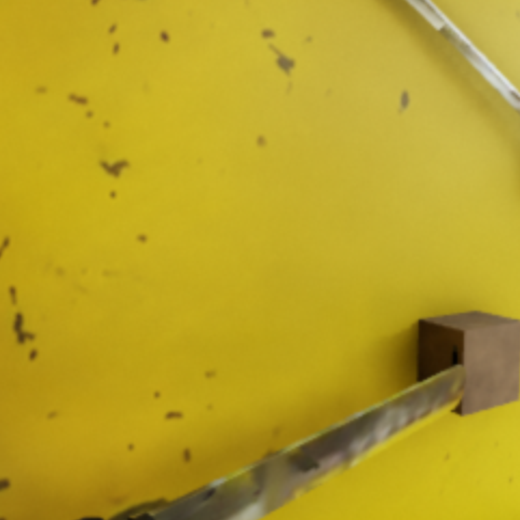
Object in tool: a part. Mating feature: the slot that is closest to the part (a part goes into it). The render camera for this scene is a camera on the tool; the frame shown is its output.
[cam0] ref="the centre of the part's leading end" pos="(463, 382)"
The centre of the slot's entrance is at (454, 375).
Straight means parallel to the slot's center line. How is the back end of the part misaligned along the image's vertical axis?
Tilted down
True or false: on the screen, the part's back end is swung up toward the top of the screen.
False
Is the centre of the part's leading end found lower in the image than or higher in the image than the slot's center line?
Lower
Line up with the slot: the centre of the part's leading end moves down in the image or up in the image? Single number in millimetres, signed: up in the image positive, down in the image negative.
3
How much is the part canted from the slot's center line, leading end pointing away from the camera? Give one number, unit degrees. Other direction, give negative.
12.9
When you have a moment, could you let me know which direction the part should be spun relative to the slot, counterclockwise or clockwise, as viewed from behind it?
Counterclockwise
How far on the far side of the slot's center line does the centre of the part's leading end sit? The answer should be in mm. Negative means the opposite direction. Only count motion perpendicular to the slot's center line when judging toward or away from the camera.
-6
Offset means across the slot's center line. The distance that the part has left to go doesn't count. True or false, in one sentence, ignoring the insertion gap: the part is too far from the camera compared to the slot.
False, it is not too far from the camera.
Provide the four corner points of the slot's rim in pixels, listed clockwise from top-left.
(452, 350), (457, 352), (456, 400), (451, 398)
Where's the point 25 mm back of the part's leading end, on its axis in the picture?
(422, 404)
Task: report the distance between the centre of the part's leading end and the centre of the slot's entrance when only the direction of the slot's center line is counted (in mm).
2
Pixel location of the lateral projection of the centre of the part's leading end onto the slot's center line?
(450, 376)
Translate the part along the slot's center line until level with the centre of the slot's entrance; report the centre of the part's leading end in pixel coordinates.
(468, 381)
